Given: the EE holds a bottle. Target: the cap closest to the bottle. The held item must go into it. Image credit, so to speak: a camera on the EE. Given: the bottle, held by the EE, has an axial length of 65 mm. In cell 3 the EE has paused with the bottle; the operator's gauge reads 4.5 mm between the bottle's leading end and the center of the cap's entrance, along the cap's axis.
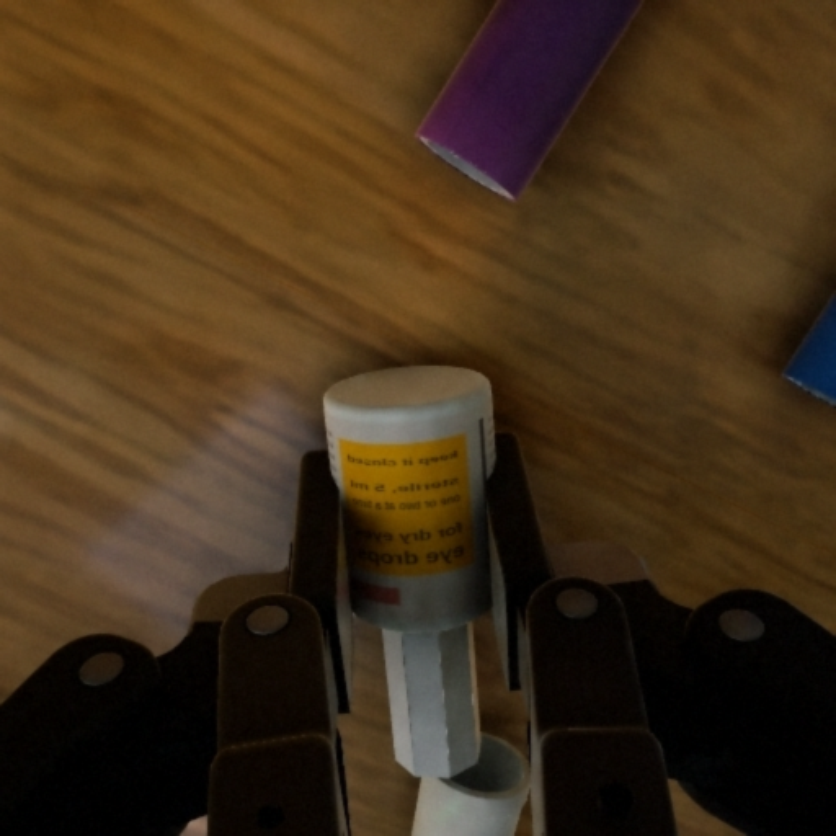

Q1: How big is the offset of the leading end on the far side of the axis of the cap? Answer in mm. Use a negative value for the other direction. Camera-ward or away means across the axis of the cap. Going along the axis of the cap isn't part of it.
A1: -6.5
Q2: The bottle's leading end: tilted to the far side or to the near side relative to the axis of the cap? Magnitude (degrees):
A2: 4° to the far side
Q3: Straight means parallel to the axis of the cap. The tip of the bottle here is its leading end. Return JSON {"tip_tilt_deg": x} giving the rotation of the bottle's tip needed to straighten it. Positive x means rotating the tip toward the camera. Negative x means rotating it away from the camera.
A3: {"tip_tilt_deg": 4}
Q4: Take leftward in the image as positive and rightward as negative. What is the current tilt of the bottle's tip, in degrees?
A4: -15°
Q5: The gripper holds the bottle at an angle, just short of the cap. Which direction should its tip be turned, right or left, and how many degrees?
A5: Left, 15 degrees
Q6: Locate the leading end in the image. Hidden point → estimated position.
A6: x=438, y=750
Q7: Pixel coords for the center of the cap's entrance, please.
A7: x=478, y=761
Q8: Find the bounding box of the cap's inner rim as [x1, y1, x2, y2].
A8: [432, 734, 523, 792]
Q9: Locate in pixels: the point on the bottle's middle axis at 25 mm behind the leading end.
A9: x=427, y=619
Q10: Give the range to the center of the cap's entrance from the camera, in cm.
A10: 17.9 cm
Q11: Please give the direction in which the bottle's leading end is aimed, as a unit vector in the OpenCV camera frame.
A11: [0.08, 0.95, 0.29]
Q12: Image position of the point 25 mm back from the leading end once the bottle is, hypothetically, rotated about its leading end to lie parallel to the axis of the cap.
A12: x=467, y=619
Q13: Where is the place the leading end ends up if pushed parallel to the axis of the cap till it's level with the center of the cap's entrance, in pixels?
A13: x=433, y=772
